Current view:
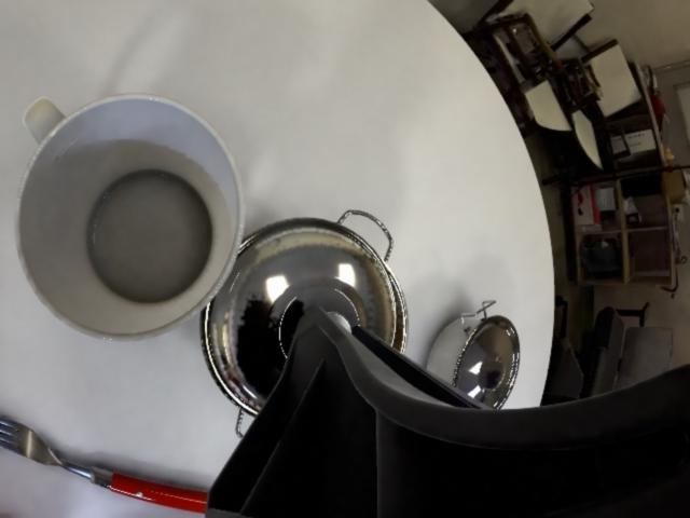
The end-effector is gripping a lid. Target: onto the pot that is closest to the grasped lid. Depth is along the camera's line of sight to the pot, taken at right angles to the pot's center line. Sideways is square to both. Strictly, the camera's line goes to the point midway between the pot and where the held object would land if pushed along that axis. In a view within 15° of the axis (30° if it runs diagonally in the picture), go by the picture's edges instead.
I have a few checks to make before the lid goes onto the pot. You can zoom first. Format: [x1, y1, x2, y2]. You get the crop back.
[110, 138, 490, 518]
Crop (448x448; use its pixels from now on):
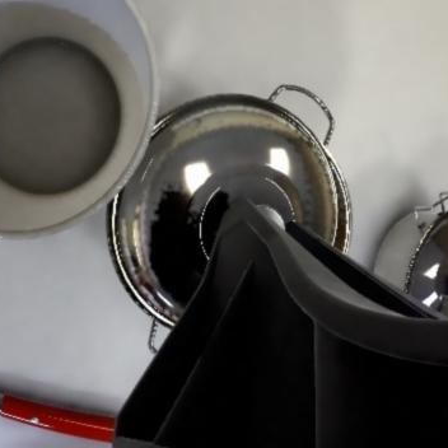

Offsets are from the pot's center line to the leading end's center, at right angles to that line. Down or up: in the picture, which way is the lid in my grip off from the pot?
up

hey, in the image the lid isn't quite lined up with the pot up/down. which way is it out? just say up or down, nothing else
up

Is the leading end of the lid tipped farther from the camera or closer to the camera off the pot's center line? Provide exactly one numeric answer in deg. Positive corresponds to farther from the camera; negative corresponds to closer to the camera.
0

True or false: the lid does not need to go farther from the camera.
False

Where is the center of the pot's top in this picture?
[257, 236]

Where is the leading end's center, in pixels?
[236, 222]

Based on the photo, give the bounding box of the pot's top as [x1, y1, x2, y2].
[136, 114, 351, 346]

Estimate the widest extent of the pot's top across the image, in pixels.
237

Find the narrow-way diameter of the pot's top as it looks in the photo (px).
213

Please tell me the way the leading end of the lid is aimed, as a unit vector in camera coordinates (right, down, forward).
[-0.48, 0.02, 0.88]

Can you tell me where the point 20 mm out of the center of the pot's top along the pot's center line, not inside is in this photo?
[282, 247]

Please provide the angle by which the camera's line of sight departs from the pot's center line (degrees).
29

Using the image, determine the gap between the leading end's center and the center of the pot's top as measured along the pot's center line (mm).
2.8

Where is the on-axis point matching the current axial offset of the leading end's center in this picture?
[260, 237]

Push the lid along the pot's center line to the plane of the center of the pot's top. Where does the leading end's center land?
[233, 221]
